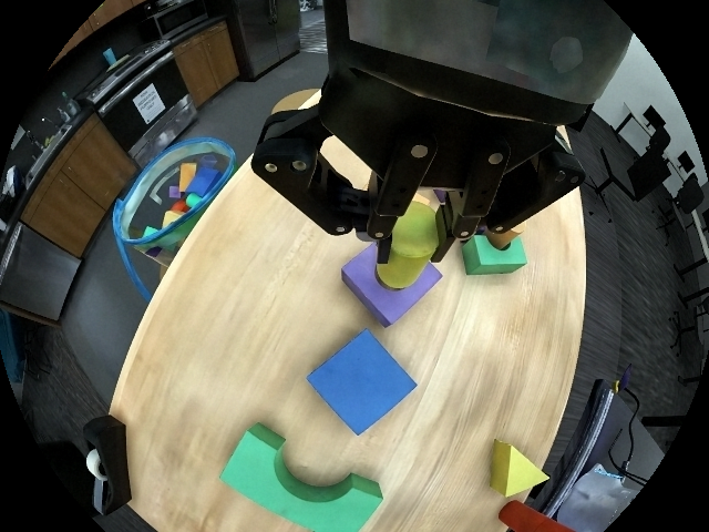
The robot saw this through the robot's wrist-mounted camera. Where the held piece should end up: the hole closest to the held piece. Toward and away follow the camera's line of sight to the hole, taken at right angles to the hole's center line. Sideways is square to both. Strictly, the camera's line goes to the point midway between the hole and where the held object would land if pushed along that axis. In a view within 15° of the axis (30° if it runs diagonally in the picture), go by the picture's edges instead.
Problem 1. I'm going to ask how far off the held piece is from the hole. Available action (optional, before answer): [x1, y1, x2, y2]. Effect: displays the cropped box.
[330, 200, 470, 340]
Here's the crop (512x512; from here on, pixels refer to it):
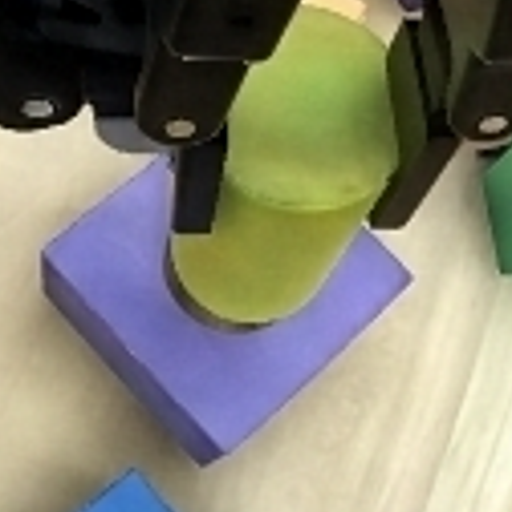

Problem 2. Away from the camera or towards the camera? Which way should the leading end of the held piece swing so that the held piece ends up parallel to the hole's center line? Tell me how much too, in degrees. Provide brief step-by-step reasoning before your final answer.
If it were straight, the held piece would be seen about 24° from end-on
It's seen about 20° from end-on
Its rear end leans 24 - 20 = 4° towards the camera, so its leading end points away from the camera
Final answer: towards, 4°

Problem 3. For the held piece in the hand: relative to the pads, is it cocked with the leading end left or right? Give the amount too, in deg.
0°

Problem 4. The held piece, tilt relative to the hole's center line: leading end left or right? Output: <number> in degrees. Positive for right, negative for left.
+4

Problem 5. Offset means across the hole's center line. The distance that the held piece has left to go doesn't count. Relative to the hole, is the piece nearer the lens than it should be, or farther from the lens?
Nearer

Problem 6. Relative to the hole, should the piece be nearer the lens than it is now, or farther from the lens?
Farther
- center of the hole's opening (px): (233, 264)
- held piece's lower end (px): (251, 246)
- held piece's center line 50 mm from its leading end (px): (282, 162)

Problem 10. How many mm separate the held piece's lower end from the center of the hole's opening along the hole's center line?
Can't tell exactly at this size: probably 28 to 54 mm. A closer look would help.
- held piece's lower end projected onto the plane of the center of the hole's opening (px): (226, 287)
